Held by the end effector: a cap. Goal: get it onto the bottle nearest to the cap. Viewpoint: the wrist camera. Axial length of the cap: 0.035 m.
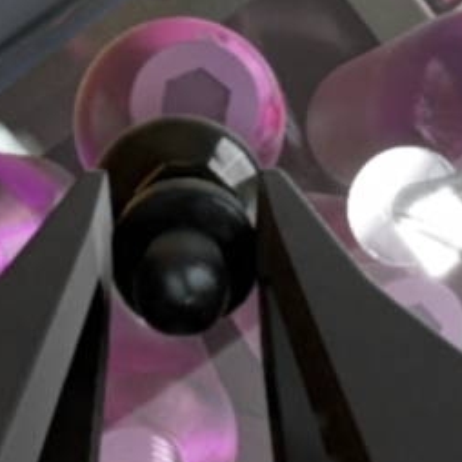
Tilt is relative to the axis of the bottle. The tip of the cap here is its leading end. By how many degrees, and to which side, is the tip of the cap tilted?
4° to the right
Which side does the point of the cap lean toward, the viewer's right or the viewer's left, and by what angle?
The viewer's right, 4°
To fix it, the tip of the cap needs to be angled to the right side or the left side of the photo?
It needs to be angled to the left side.
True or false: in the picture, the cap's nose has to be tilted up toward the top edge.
False
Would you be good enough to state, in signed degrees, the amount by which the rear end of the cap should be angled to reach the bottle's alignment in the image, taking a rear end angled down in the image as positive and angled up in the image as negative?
-6°
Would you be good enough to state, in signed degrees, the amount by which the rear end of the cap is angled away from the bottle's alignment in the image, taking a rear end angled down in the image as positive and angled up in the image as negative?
+6°
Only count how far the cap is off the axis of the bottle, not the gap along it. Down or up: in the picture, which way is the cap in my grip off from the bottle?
down
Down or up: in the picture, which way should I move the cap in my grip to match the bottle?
up
